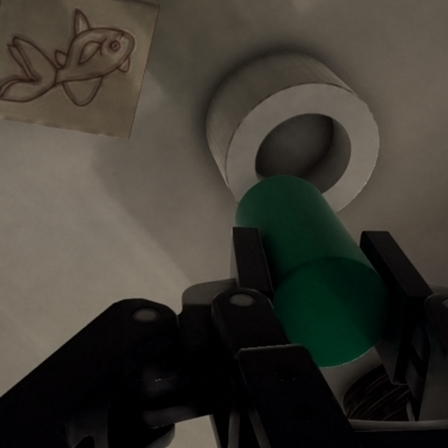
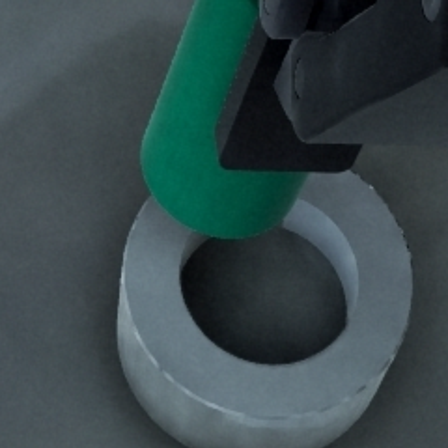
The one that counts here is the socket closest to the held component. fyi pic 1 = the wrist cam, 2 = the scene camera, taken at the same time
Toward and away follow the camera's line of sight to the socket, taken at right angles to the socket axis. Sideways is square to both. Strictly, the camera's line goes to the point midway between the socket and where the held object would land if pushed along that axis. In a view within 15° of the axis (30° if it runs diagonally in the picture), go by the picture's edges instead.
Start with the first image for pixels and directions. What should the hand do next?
Tilt the held component's rear end 13 deg further from the camera, pivoting on its leading end. Shift the held component 0.0162 m to the right. Then push it straight in.
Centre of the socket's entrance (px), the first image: (303, 158)
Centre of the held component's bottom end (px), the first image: (281, 218)
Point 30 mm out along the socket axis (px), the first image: (336, 203)
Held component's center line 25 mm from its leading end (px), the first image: (295, 251)
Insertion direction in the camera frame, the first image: [-0.18, -0.49, 0.85]
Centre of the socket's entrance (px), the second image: (269, 277)
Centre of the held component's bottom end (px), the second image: (220, 167)
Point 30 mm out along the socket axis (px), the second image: (287, 216)
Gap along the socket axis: 0.0213 m
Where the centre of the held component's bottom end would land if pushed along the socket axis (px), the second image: (211, 213)
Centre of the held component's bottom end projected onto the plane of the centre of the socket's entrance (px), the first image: (262, 185)

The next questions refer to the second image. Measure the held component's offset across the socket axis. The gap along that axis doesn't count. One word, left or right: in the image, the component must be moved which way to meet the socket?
right

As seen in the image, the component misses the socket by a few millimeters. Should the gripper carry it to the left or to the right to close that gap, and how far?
To the right, 13.1 mm

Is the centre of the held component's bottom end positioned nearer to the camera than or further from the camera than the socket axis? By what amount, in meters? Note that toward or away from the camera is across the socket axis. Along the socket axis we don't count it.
0.0096 m further

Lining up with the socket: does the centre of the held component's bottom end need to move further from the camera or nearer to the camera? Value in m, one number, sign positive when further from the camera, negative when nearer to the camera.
-0.0096
